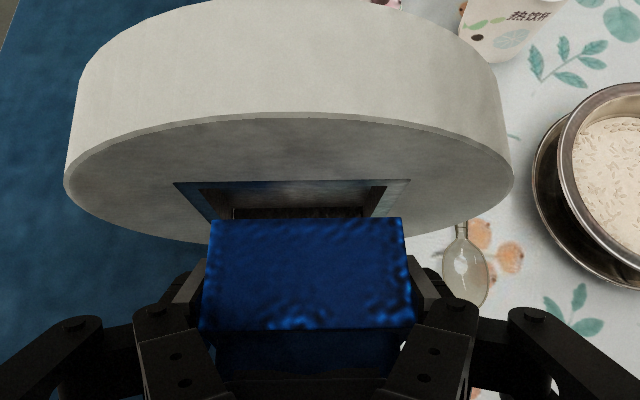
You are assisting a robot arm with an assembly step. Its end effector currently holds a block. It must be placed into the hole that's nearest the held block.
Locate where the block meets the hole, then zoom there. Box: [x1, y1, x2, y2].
[180, 20, 560, 400]
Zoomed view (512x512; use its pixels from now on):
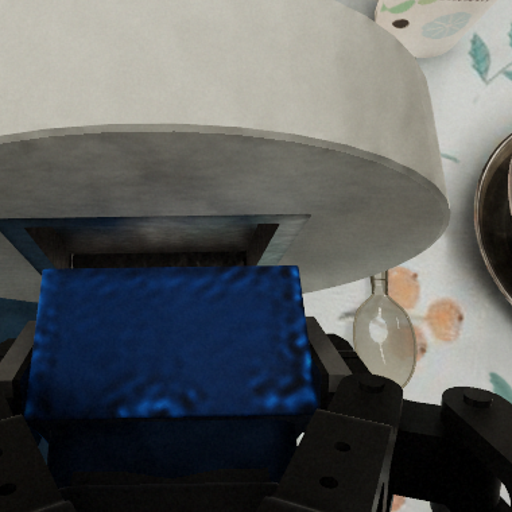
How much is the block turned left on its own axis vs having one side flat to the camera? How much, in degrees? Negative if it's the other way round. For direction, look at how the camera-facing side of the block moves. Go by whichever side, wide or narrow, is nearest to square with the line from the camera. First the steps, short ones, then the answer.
Across its leading end, its midline runs from (64, 320) to (280, 316)
Square to the camera, that would run from (64, 319) to (279, 316)
So it's rolled about 0°
Final answer: 0
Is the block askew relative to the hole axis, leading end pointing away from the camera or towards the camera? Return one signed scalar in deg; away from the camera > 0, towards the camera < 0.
+14
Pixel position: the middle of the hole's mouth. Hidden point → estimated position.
(156, 259)
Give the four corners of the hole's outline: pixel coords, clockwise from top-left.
(23, 227), (280, 223), (247, 281), (68, 284)
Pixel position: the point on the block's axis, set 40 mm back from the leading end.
(174, 462)
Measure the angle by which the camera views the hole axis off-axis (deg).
75°
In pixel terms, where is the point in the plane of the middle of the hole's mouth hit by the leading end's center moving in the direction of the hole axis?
(171, 256)
